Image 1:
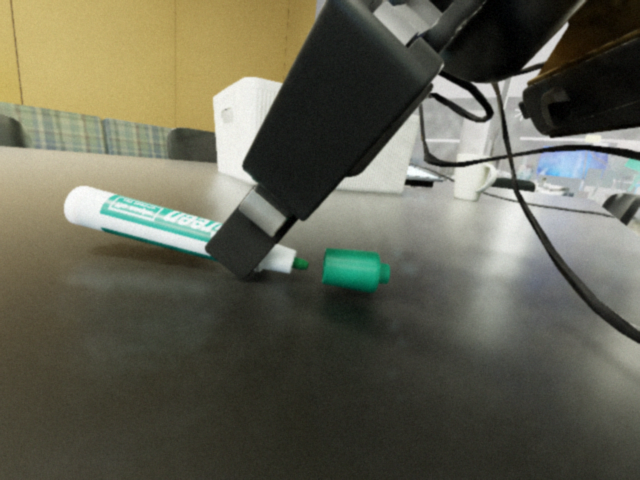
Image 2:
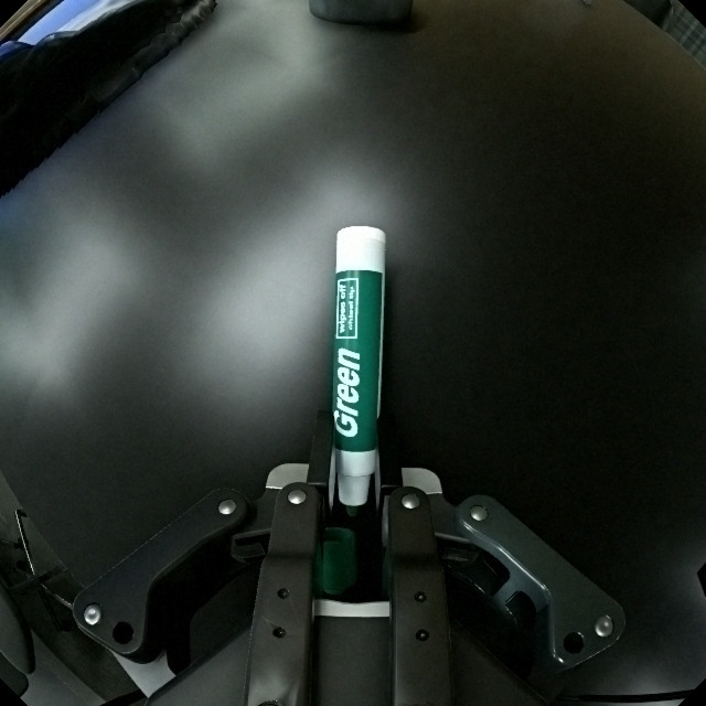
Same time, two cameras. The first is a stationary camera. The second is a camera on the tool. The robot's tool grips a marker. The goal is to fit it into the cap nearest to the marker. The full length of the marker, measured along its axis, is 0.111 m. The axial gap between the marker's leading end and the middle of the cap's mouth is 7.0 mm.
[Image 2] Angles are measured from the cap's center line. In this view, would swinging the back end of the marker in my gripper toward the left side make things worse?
No

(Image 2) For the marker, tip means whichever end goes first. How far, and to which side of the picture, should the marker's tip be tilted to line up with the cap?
4° to the right

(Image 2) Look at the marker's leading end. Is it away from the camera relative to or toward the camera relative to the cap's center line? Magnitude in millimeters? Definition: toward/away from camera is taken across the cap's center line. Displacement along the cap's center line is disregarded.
away, 3.3 mm

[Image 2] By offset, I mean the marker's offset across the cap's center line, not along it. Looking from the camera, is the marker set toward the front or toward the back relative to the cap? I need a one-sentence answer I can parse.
It is set toward the back.

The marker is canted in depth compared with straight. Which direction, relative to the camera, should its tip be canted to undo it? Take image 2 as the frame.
Toward the camera

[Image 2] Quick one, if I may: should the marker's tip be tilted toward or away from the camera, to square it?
Toward

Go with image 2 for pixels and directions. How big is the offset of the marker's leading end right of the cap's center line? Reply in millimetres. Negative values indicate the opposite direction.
7.6
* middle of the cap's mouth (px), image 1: (324, 265)
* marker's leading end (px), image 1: (308, 266)
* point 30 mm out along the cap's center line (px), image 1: (255, 258)
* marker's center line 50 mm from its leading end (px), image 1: (204, 238)
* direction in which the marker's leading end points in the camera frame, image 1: [0.97, 0.26, -0.02]
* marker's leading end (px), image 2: (352, 515)
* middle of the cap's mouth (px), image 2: (334, 534)
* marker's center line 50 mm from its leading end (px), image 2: (356, 395)
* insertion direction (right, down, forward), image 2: [0.04, 0.99, -0.12]
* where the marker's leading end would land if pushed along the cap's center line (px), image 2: (353, 530)
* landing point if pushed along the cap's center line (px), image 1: (323, 267)
